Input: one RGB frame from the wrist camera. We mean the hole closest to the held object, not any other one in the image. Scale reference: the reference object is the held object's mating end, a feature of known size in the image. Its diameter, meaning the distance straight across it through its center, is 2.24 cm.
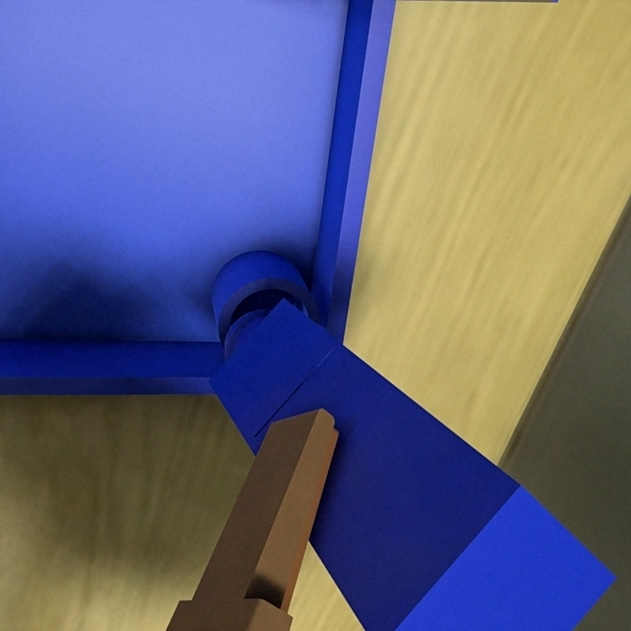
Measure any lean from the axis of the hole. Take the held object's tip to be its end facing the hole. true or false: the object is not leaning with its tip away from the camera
false
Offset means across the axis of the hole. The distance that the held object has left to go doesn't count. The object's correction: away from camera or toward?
Toward the camera.
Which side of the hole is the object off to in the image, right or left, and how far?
Left, 5.2 mm
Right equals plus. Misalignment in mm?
-5.2 mm
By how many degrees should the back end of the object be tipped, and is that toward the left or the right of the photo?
10.9°, toward the left.
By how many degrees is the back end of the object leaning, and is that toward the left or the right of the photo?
10.9°, toward the right.
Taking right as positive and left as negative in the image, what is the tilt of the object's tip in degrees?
-10.9°
